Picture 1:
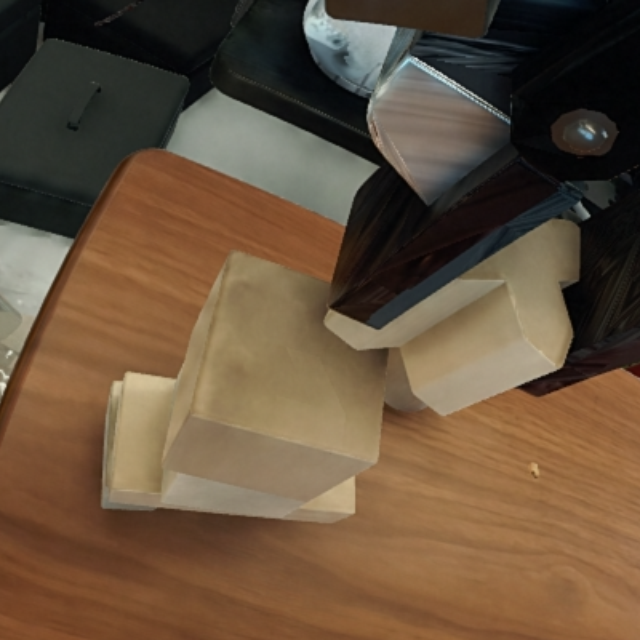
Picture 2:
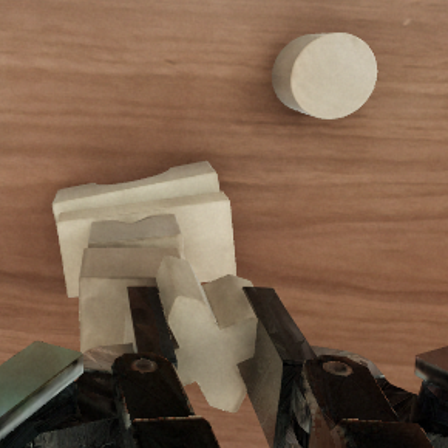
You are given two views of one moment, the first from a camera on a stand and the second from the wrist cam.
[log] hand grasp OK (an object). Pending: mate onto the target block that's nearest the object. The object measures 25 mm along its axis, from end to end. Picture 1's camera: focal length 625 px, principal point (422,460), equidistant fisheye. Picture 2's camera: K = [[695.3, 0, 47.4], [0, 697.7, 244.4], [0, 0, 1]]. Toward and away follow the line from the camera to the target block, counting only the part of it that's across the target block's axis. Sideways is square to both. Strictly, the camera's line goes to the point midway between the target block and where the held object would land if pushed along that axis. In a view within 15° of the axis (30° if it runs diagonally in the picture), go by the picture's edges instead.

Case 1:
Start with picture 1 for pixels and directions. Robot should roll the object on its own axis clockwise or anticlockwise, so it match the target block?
anticlockwise
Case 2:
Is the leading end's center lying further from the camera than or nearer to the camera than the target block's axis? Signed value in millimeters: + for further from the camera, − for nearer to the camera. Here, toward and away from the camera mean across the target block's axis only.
14.8
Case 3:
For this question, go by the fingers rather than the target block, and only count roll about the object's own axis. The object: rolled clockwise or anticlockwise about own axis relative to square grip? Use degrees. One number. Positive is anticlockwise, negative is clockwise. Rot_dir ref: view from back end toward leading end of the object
-18
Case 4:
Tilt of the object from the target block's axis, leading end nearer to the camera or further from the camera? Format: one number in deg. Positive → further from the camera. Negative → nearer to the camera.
2
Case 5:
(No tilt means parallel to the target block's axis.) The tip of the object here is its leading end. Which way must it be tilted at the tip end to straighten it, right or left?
right
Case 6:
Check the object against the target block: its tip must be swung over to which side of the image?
Right
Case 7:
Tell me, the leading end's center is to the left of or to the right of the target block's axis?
right
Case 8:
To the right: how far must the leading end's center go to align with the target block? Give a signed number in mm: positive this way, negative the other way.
-8.2
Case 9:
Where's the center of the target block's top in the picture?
(302,351)
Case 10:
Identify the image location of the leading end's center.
(415,315)
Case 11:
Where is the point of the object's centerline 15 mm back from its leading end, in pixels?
(475,276)
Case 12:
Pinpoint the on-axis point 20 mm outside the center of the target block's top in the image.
(360,286)
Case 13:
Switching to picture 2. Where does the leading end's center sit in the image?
(191,308)
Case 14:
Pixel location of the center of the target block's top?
(132,327)
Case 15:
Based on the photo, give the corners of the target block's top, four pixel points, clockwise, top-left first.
(77,277), (188,276), (186,376), (80,375)
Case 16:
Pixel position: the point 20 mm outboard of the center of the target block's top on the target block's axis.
(134,358)
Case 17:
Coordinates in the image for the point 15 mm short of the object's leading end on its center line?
(200,335)
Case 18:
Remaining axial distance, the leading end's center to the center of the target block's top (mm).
7.2 mm
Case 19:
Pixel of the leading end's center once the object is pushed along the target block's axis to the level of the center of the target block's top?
(188,298)
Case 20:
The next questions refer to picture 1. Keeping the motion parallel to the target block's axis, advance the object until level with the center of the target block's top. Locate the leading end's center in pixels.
(393,334)
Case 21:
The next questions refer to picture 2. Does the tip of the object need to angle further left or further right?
Further right
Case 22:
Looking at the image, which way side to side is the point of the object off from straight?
Left
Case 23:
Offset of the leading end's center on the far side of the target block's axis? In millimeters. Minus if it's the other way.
-5.9
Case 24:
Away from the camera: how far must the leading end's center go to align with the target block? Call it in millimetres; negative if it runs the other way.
5.9
